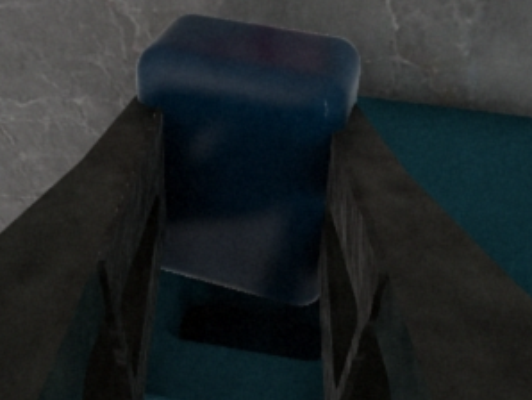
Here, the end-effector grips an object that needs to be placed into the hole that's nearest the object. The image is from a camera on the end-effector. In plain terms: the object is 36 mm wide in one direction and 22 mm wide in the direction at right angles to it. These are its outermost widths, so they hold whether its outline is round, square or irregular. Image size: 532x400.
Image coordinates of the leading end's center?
(241, 258)
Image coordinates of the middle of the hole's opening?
(251, 300)
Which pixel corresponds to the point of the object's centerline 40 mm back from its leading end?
(248, 91)
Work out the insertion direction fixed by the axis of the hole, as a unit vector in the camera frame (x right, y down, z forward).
[0.00, 0.71, 0.71]
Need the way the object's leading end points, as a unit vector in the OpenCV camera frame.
[-0.01, 0.86, 0.51]
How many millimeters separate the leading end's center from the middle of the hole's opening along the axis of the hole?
17.3 mm
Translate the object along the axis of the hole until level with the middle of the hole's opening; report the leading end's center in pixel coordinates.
(239, 300)
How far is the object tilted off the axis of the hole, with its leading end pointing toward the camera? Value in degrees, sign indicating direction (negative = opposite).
14
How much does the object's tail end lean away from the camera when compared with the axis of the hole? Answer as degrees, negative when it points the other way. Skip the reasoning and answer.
14
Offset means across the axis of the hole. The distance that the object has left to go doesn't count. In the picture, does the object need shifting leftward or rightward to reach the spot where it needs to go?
It needs shifting rightward.
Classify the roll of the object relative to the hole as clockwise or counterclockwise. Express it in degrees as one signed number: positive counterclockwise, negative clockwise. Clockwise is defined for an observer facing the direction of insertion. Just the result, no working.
-9
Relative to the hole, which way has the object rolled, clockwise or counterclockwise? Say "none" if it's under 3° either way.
clockwise
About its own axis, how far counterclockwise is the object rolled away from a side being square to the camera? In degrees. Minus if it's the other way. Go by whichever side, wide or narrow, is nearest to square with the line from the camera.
-16
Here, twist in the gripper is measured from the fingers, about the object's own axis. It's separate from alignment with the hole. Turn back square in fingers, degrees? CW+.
-16°
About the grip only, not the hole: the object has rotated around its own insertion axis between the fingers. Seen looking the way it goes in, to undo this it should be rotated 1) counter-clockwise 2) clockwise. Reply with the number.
1
